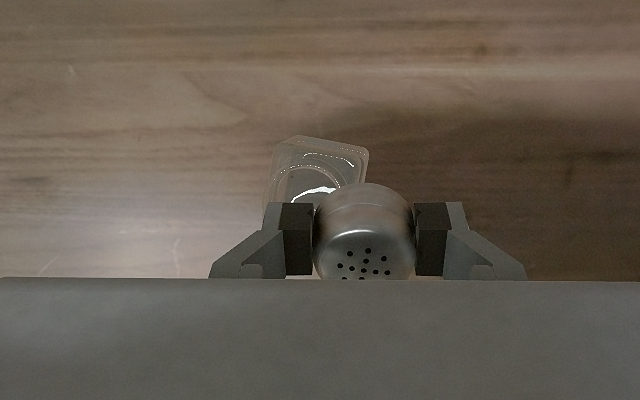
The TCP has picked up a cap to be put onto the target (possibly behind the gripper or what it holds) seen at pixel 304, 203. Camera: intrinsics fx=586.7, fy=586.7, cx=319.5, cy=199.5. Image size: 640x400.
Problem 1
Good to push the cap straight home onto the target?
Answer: No. Swing the cap's back end 26.6 deg up in the image, pivoting on its leading end. Shift the cap 0.0207 m left and 0.0051 m up in the image. Then guide it straight on.
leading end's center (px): (363,225)
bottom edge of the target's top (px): (304,246)
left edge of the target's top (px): (261,203)
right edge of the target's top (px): (348,204)
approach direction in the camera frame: [0.08, -0.12, 0.99]

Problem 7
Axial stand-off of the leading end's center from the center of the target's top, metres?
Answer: Hard to tell from nearly end-on: probably 0.0100 to 0.0320 m. A look from the side would settle it.
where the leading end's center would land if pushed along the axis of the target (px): (363,219)
